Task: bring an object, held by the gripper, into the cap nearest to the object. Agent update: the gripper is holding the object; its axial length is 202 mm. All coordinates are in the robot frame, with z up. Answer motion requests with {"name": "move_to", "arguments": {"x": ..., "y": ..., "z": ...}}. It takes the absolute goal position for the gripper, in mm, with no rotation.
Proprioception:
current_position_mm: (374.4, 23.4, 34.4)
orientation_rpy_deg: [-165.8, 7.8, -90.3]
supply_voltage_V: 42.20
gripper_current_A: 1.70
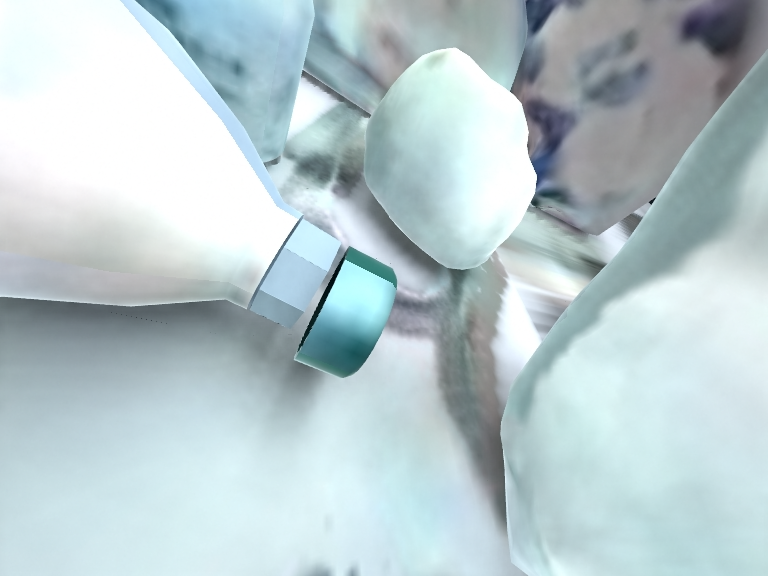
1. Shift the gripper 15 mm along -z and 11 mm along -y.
{"name": "move_to", "arguments": {"x": 374.4, "y": 12.4, "z": 19.4}}
